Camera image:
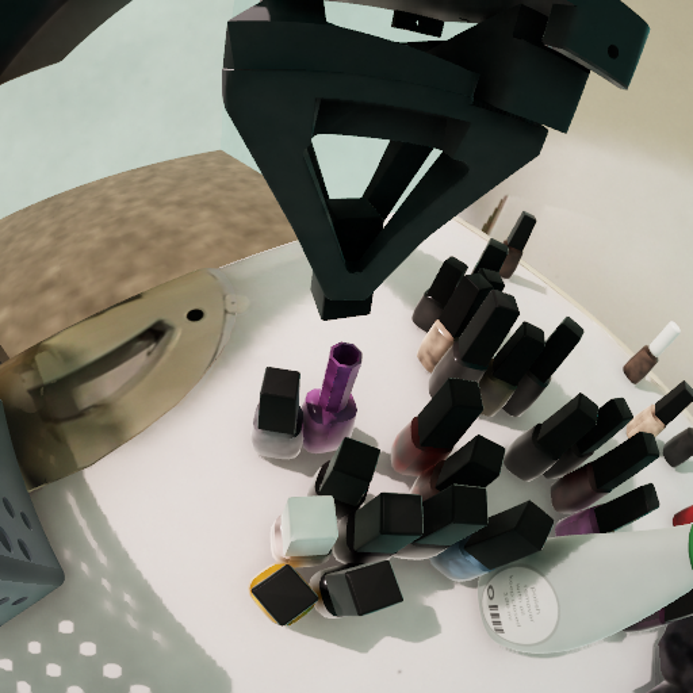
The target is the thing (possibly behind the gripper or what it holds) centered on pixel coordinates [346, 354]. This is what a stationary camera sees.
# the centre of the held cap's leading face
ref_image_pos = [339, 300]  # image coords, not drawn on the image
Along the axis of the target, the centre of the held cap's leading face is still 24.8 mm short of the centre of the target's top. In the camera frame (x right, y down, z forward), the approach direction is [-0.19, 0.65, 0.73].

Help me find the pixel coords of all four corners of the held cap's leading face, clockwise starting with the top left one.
[309, 287], [355, 281], [371, 314], [321, 321]
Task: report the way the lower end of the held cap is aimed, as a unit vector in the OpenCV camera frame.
[-0.11, 0.64, 0.76]
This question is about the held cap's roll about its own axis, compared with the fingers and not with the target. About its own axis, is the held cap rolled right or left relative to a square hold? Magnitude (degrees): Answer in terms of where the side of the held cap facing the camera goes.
Right, 10 degrees
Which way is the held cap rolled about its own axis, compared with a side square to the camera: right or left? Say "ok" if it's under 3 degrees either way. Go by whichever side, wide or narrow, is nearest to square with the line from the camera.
Right
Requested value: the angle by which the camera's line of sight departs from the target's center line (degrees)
41 degrees
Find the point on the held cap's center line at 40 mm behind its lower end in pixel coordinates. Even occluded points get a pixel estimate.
[352, 207]
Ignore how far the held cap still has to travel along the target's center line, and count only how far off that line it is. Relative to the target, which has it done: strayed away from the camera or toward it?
away
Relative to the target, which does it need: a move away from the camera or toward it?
toward
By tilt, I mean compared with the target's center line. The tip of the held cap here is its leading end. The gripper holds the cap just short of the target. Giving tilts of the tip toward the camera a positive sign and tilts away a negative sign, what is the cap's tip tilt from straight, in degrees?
-2°
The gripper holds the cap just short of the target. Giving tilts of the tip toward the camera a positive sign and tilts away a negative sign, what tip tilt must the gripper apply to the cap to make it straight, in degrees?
+2°
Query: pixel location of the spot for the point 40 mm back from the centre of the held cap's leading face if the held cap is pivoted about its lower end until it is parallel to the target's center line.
[362, 208]
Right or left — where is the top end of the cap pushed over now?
It is pushed over to the left.
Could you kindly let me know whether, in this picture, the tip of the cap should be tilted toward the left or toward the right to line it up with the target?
The tip should be tilted toward the left.
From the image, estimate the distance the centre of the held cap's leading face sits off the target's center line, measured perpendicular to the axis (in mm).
9.5 mm
